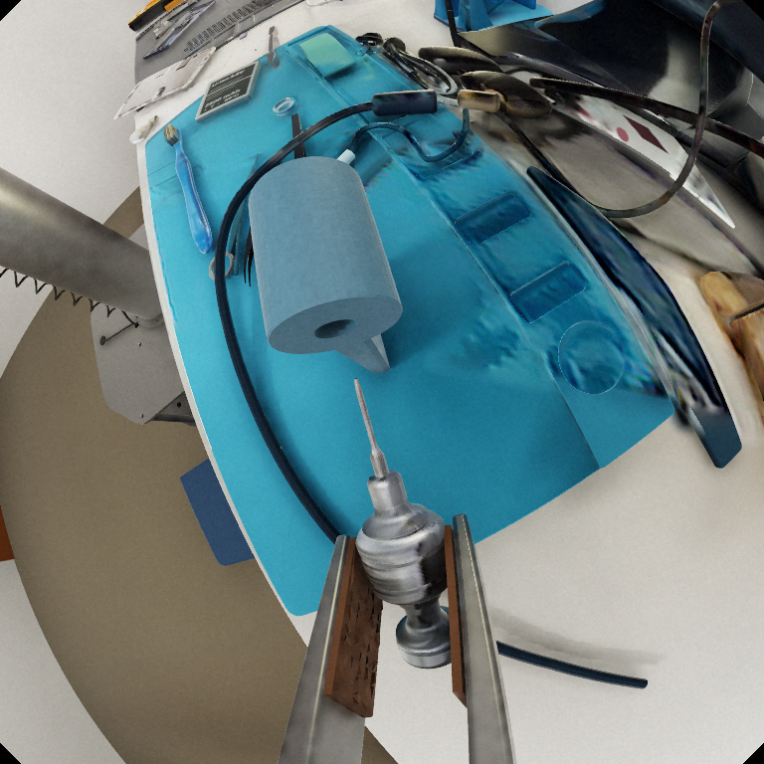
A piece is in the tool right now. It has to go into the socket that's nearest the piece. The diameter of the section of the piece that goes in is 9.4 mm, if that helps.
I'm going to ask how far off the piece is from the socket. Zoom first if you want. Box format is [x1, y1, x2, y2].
[170, 200, 460, 490]
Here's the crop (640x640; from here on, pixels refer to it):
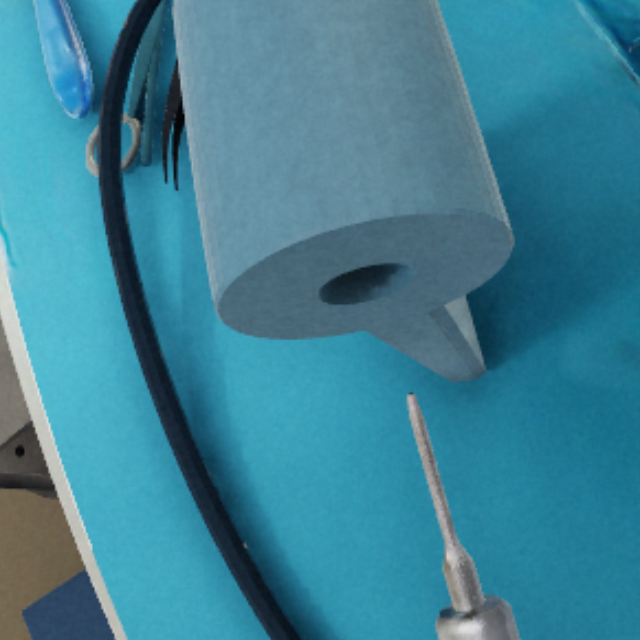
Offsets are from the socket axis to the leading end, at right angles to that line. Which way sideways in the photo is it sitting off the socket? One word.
right
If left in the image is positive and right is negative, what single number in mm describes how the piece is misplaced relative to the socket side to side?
-1.9 mm
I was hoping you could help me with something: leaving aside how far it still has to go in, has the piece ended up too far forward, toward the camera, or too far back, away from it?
forward
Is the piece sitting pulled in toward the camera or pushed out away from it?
Pulled in toward the camera, 3.7 mm.
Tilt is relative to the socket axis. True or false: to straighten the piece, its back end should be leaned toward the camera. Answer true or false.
true
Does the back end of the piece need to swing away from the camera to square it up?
No
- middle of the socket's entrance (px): (366, 285)
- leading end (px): (410, 392)
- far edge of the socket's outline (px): (371, 300)
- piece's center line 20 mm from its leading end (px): (455, 557)
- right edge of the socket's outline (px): (415, 273)
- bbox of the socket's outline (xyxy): [318, 263, 415, 304]
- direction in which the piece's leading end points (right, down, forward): [-0.26, -0.96, -0.06]
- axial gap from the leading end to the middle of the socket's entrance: 15.3 mm
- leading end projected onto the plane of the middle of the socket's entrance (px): (379, 271)
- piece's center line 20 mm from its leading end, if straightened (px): (454, 563)
